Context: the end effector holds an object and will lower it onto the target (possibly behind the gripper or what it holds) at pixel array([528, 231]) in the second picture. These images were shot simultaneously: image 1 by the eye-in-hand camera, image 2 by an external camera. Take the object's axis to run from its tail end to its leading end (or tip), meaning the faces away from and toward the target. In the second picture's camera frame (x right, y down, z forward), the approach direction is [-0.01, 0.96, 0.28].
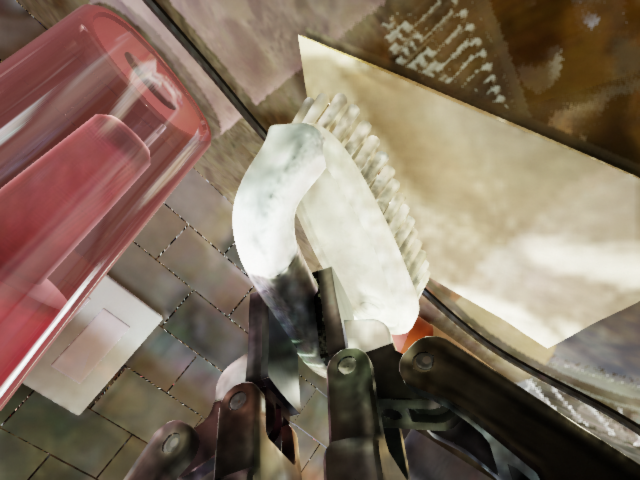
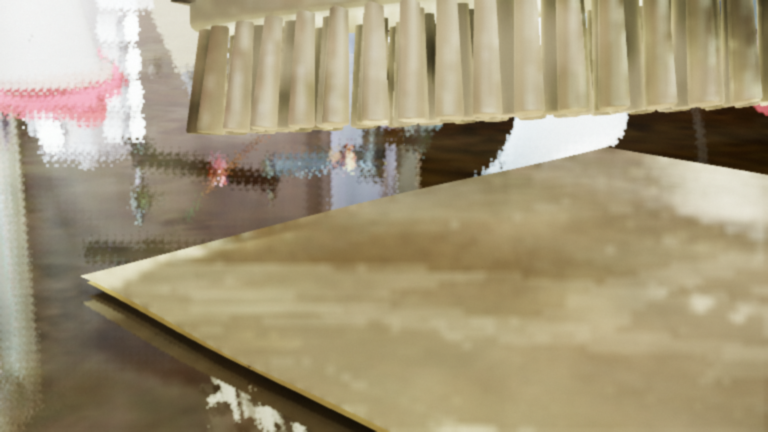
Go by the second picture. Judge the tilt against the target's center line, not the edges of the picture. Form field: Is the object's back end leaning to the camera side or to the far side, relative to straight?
The back end leans 12° to the far side.

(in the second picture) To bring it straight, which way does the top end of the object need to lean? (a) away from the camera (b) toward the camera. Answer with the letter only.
b

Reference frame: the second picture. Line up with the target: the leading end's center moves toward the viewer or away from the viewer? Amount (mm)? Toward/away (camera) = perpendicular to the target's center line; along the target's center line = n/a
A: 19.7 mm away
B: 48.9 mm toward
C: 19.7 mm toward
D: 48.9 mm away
A

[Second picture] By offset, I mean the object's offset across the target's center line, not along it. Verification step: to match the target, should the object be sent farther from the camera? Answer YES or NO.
YES

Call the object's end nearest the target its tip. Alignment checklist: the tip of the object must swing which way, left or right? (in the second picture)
left
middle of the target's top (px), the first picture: (450, 180)
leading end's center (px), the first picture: (371, 203)
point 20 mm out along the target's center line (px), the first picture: (425, 215)
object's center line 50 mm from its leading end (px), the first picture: (309, 294)
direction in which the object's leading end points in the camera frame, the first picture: [0.51, -0.70, 0.50]
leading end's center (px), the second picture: (470, 121)
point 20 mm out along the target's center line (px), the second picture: (533, 130)
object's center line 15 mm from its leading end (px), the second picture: (467, 33)
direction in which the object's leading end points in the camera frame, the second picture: [0.05, 1.00, 0.06]
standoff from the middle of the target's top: 25.1 mm
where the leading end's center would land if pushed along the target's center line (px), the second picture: (466, 260)
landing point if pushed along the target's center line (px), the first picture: (402, 162)
